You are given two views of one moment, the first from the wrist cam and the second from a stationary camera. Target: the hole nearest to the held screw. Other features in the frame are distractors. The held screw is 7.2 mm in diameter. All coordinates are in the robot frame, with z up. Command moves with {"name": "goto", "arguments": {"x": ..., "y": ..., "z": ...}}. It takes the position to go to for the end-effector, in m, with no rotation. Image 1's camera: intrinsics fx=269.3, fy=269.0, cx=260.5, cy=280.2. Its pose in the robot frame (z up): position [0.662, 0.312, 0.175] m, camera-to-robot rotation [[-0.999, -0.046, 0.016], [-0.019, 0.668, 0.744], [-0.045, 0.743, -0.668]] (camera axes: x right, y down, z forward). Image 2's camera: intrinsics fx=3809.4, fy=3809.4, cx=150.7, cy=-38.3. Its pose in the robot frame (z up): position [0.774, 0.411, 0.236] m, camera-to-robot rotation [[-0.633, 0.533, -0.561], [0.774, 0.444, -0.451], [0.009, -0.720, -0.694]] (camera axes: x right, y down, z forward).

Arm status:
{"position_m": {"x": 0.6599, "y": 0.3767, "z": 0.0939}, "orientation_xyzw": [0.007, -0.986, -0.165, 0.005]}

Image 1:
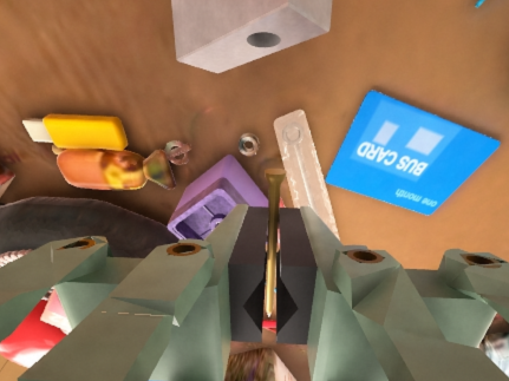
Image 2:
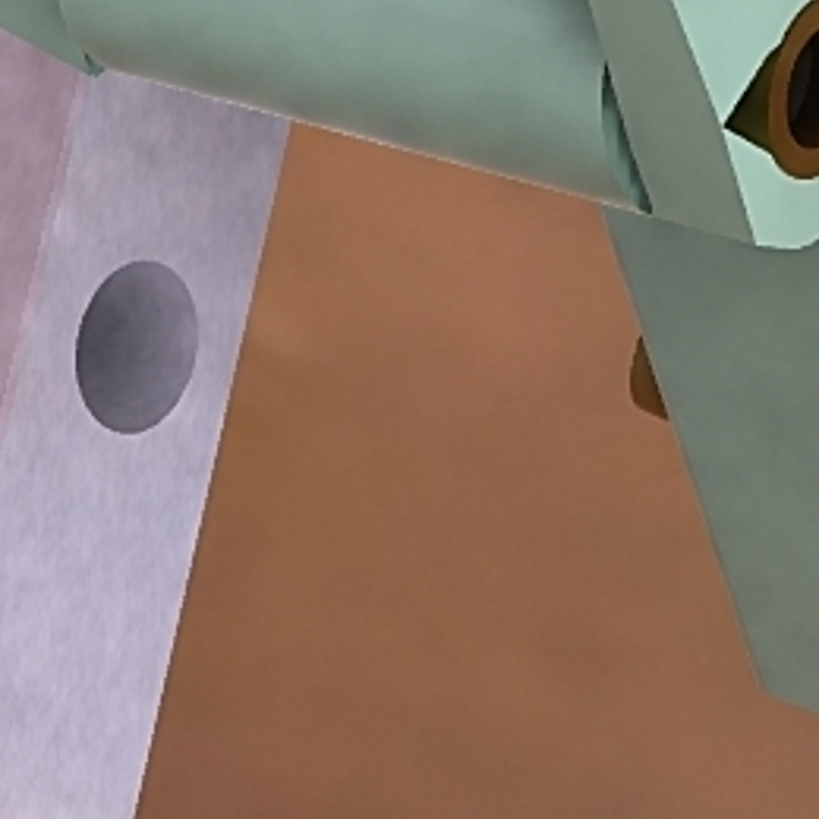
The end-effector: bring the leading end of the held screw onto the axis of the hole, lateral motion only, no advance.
{"name": "goto", "arguments": {"x": 0.6643, "y": 0.3781, "z": 0.0912}}
